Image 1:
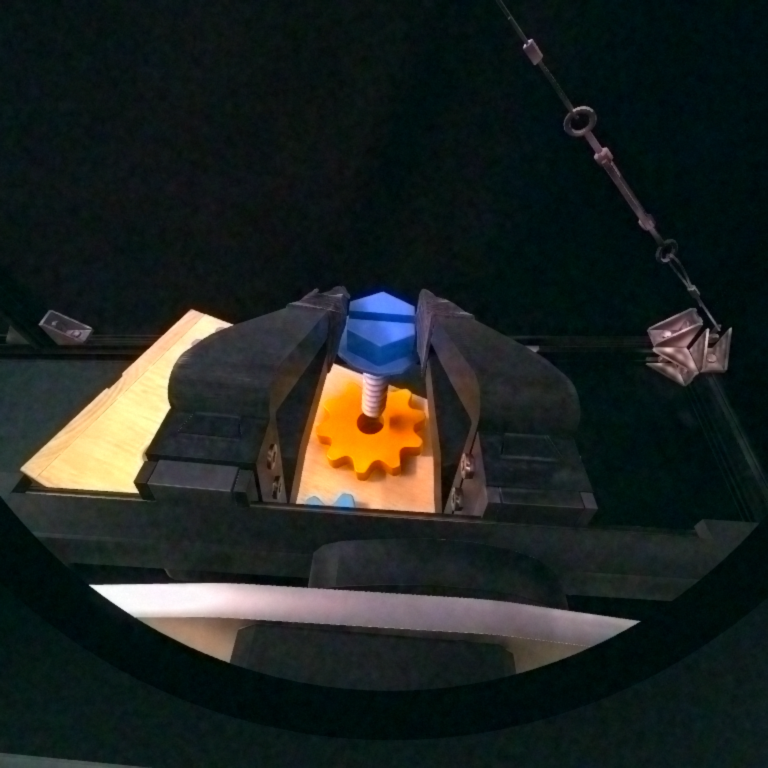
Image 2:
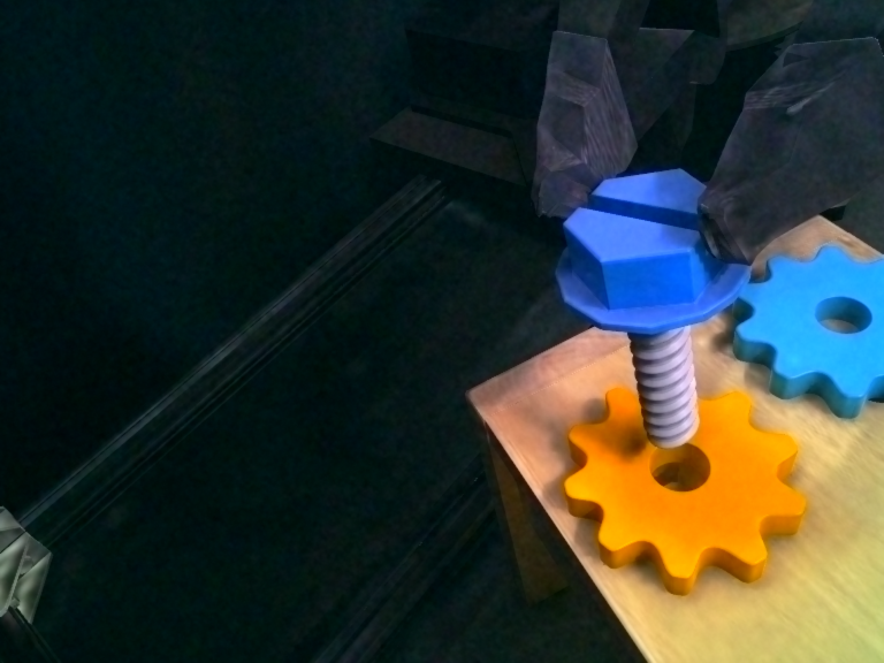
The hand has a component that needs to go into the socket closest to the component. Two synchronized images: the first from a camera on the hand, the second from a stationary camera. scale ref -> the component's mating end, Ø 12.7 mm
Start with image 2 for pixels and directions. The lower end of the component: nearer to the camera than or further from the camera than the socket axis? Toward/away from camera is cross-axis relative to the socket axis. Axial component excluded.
further
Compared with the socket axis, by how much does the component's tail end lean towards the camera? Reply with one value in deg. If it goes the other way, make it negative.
-3
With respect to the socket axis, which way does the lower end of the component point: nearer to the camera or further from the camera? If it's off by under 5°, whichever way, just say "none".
none
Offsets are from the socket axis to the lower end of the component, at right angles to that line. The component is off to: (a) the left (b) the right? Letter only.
a
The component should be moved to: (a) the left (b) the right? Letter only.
b
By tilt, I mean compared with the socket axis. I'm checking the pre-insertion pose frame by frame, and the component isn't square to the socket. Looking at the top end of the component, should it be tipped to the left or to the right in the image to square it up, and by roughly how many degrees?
To the right, about 6°
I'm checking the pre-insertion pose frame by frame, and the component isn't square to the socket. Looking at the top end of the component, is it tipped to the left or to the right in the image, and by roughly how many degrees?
To the left, about 6°
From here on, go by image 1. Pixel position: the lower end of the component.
(373, 407)
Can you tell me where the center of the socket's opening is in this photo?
(370, 422)
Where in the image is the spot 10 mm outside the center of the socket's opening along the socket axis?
(369, 411)
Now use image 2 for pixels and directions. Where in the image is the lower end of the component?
(670, 431)
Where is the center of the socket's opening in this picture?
(679, 465)
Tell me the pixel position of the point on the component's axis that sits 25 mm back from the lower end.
(659, 354)
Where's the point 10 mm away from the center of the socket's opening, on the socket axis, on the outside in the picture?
(680, 441)
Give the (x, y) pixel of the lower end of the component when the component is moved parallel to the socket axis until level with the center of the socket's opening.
(669, 462)
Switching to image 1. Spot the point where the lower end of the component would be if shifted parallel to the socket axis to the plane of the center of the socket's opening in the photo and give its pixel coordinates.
(375, 421)
